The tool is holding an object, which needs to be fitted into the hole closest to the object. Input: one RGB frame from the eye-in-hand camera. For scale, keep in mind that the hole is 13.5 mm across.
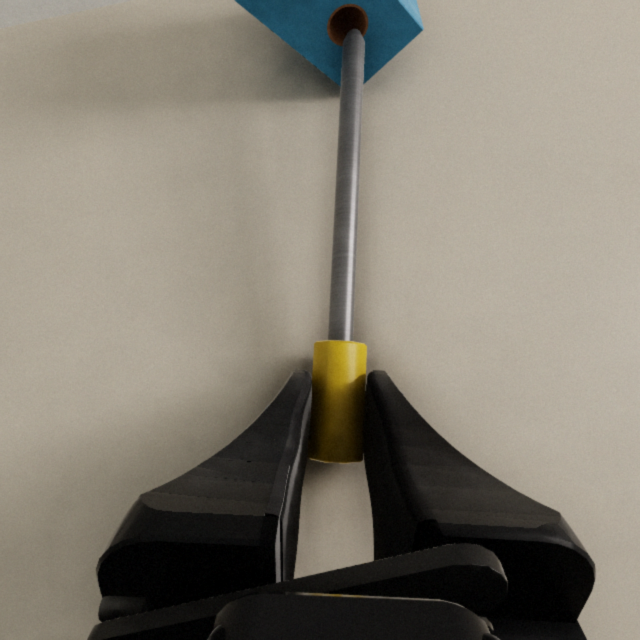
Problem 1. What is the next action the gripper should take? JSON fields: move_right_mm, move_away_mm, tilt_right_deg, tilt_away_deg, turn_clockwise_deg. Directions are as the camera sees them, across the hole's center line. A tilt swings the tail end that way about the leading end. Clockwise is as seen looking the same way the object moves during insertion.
{"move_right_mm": -1.8, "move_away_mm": -0.4, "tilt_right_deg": 10, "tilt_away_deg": -6, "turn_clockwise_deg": 0}

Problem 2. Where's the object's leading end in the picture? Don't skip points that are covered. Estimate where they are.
(354, 34)

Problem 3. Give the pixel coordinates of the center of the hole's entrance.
(347, 26)

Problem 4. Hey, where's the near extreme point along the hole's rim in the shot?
(344, 7)

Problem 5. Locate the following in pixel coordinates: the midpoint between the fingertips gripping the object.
(337, 393)

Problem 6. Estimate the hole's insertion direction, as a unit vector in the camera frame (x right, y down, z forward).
[-0.09, -0.94, 0.33]

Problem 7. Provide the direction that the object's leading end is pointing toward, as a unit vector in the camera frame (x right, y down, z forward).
[0.05, -0.98, 0.19]

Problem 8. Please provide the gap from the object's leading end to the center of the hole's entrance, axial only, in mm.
4.4 mm

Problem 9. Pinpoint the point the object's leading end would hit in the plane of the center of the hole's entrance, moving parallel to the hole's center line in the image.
(352, 25)
